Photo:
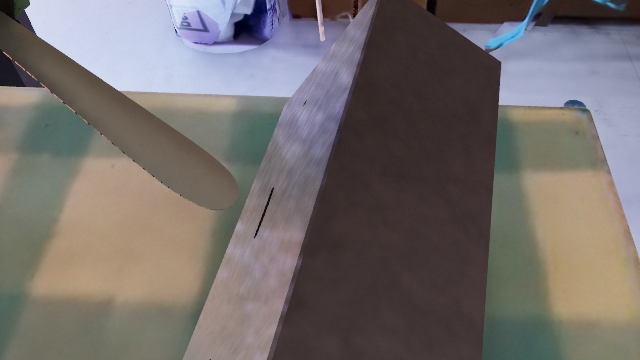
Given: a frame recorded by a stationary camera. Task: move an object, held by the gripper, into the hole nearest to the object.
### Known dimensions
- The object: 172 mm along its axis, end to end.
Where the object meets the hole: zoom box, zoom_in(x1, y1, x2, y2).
zoom_in(0, 30, 300, 330)
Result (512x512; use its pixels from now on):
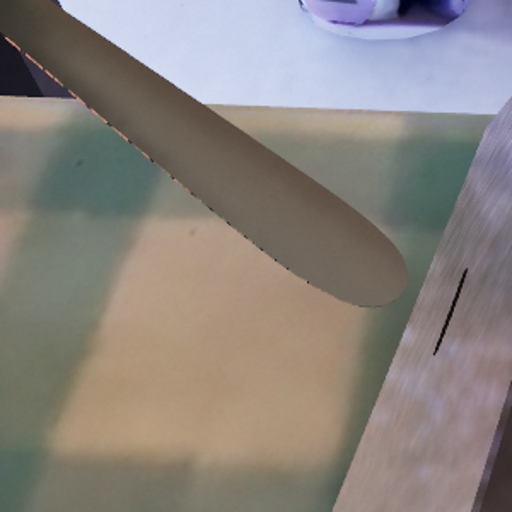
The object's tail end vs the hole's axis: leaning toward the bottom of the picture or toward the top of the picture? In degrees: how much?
8° up
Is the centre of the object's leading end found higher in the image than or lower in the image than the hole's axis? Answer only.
lower
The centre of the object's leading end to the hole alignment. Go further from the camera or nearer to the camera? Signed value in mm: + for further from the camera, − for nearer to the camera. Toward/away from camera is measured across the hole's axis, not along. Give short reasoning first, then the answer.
Leading end at (400, 293), hole at (452, 309)
Gap along the axis ≈ 7.7 mm
Pushed straight in, it lands at (444, 316)
Its miss has a component of 3.0 px further from the camera
Scale that way ≈ 1.36 px/mm
Offset = 3.0 / 1.36 = 2.2 mm
=> -2.2
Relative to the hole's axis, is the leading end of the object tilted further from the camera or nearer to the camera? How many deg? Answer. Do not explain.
12° nearer
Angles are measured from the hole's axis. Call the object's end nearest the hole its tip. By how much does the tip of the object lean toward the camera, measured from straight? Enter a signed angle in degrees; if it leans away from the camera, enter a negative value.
12°
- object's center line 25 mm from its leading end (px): (263, 196)
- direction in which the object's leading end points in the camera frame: [0.81, 0.58, 0.05]
